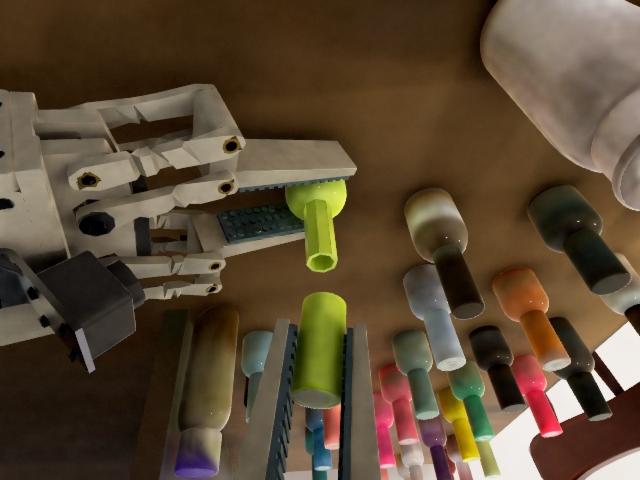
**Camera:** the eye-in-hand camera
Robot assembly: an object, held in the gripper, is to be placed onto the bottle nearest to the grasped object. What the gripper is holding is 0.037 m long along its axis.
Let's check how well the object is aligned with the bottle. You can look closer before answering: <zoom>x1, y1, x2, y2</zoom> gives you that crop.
<zoom>230, 230, 460, 460</zoom>
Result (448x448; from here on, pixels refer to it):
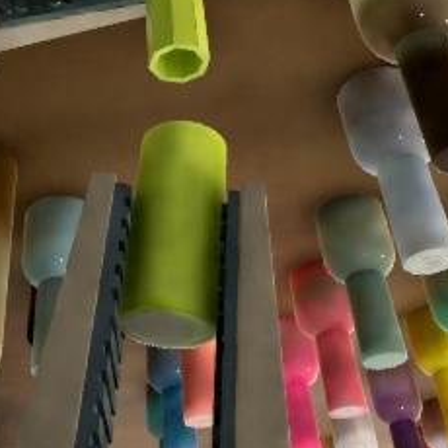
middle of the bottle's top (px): (179, 63)
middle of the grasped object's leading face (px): (184, 144)
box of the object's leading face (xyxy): [142, 118, 226, 168]
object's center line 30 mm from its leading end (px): (171, 290)
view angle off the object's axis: 55°
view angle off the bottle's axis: 49°
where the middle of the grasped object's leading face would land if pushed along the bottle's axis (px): (177, 74)

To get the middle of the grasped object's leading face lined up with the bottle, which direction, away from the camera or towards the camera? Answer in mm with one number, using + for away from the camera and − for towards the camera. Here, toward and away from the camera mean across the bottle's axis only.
-3.4

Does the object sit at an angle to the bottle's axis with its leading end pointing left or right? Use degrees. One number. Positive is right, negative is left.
9

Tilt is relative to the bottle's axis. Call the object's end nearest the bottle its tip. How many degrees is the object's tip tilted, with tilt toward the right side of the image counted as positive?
9°
